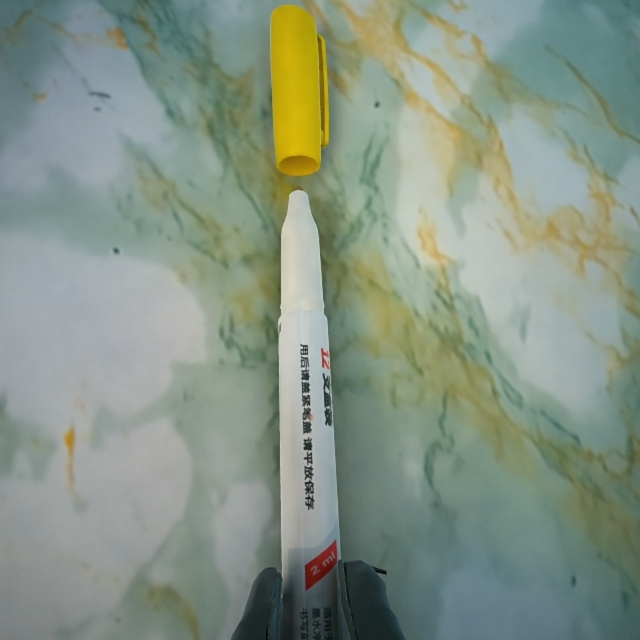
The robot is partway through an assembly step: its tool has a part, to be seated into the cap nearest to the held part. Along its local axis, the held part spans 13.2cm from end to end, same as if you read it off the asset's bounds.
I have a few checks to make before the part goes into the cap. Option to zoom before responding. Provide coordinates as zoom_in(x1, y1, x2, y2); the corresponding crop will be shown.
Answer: zoom_in(180, 90, 400, 310)
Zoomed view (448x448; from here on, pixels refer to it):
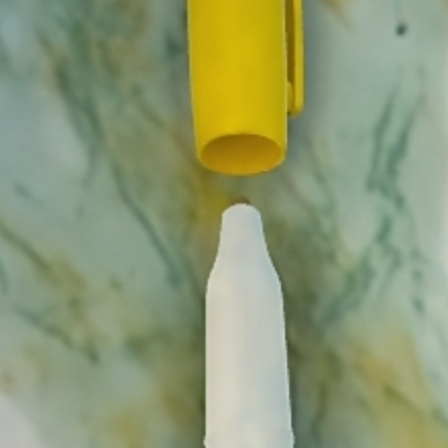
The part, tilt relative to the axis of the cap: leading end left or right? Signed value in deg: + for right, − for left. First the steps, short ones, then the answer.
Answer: Leading end at (240, 196)
20 mm back along its center line: (246, 355)
If it were straight, that would be at (246, 366)
The difference has a component of 0.3 px left
At about 9.45 px/mm, that's 0.3 / 9.45 = 0.0 mm
Its rear end leans asin(0.0 / 20) = 0° that way
Answer: 0
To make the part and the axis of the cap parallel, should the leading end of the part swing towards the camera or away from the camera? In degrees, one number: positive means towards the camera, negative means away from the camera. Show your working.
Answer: If it were straight, the part would be seen about 62° from end-on
It's seen about 54° from end-on
Its rear end leans 62 - 54 = 8° towards the camera, so its leading end points away from the camera
Answer: 8
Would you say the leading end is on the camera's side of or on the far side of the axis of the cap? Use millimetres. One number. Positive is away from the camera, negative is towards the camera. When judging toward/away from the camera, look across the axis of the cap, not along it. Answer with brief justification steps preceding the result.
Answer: Leading end at (240, 196), cap at (241, 154)
Gap along the axis ≈ 8.5 mm
Pushed straight in, it lands at (238, 127)
Its miss has a component of 27.6 px towards the camera
Scale that way ≈ 4.51 px/mm
Offset = 27.6 / 4.51 = 6.1 mm
Answer: -6.1
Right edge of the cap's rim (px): (281, 153)
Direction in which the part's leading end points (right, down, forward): [-0.04, -0.92, 0.38]
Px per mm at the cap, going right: 8.5
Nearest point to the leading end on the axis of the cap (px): (244, 220)
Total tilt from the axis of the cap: 8°
